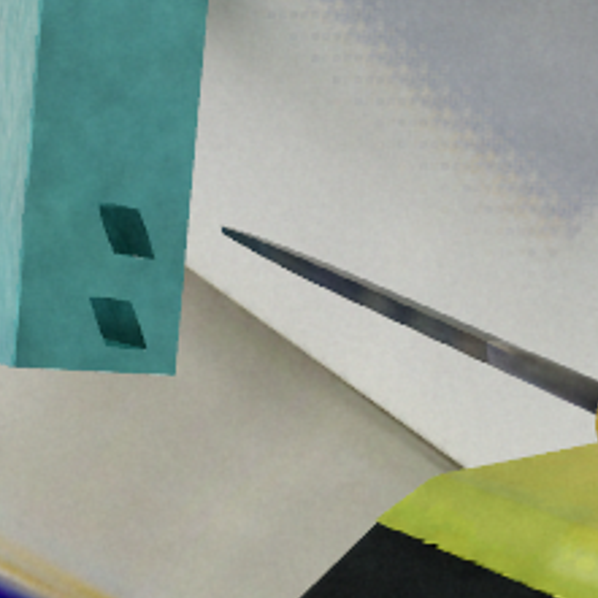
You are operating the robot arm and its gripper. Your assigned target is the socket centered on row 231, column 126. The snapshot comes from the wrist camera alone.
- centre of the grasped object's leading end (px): (224, 229)
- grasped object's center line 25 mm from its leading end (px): (288, 258)
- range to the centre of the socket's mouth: 25.5 cm
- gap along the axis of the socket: 24.6 mm
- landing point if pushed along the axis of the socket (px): (164, 224)
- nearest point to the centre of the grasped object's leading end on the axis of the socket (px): (184, 237)
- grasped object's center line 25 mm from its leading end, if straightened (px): (295, 236)
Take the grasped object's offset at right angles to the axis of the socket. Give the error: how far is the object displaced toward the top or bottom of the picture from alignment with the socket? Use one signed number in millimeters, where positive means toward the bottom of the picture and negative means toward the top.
-2.0 mm
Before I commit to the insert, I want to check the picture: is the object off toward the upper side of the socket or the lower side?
It's off toward the upper side in the picture.
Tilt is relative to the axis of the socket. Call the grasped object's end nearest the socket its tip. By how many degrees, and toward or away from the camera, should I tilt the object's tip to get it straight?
2.0 degrees, toward the camera.
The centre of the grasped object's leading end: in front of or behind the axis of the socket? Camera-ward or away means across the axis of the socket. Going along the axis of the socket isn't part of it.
behind
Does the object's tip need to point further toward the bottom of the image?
Yes
